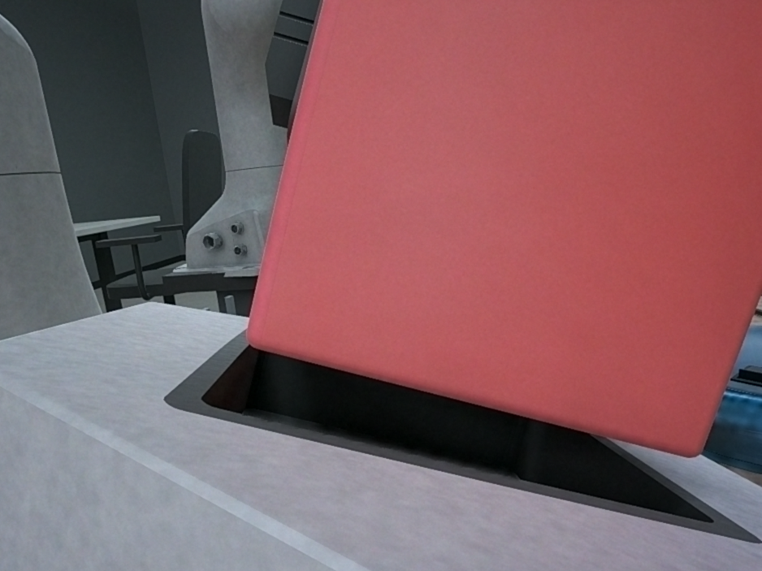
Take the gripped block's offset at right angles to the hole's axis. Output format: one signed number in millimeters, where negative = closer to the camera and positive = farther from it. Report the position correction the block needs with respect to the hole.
-1.9
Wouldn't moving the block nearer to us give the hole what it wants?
Yes
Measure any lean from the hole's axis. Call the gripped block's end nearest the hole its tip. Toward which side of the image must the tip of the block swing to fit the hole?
Right
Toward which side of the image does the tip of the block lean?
Left
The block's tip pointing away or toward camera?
away
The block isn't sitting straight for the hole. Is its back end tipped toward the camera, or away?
Toward
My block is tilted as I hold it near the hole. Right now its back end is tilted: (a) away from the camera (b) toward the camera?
b
